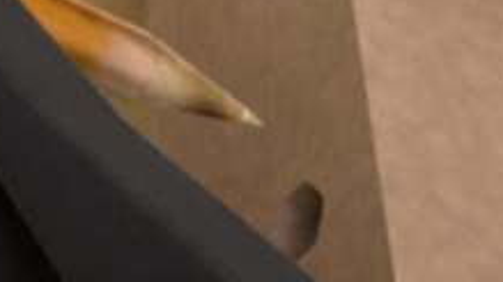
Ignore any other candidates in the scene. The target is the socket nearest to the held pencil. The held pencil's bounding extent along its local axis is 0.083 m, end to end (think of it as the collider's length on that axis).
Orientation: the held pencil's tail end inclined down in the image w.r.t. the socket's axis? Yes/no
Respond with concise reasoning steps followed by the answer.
Leading end at (264, 126)
20 mm back along its center line: (95, 46)
If it were straight, that would be at (95, 52)
The difference has a component of 5.8 px up in the image
At about 10.09 px/mm, that's 5.8 / 10.09 = 0.6 mm
Its tail end leans asin(0.6 / 20) = 2° that way, so its leading end points down in the image
=> No
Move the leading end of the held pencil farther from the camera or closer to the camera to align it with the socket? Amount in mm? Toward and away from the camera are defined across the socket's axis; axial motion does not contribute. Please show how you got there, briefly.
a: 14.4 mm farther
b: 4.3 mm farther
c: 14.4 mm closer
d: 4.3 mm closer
Leading end at (264, 126), socket at (296, 224)
Gap along the axis ≈ 9.8 mm
Pushed straight in, it lands at (344, 160)
Its miss has a component of 22.1 px closer to the camera
Scale that way ≈ 5.16 px/mm
Offset = 22.1 / 5.16 = 4.3 mm
=> b
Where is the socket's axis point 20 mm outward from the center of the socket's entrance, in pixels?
(134, 155)
